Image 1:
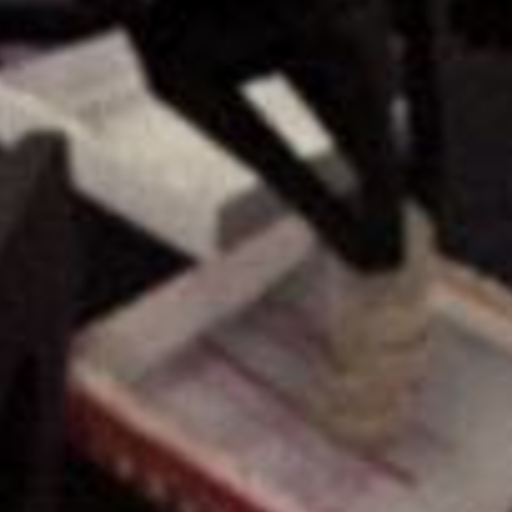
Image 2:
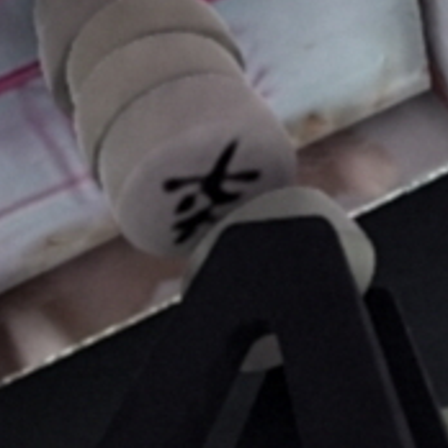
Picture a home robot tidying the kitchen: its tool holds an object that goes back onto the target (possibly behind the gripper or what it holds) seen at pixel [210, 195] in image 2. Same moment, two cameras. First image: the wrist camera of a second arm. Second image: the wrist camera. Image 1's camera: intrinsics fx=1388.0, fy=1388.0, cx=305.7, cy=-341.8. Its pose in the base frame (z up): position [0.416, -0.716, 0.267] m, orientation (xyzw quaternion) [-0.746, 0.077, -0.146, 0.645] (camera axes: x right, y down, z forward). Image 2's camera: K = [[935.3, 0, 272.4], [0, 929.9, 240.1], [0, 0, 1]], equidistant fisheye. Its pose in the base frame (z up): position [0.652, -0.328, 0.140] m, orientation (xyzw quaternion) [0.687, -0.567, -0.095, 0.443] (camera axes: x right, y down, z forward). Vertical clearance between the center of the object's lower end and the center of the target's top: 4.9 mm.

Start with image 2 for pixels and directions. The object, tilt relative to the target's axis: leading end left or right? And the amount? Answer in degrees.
11° left

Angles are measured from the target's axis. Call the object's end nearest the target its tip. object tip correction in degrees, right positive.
11

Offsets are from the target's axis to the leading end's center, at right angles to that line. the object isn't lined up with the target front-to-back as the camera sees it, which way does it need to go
forward, toward the camera

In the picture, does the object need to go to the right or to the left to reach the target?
It needs to go to the left.
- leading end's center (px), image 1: [376, 252]
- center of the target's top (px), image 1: [389, 251]
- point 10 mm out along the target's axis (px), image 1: [393, 217]
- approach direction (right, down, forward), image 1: [-0.12, 0.98, 0.13]
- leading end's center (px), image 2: [258, 256]
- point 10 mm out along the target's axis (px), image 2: [236, 248]
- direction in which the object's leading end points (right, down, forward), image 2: [-0.54, -0.64, 0.54]
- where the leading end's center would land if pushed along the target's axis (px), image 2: [246, 232]
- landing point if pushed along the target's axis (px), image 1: [374, 269]

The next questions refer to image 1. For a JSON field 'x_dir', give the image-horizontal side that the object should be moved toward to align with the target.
right

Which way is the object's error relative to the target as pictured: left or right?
Left

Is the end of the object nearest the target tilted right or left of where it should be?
left
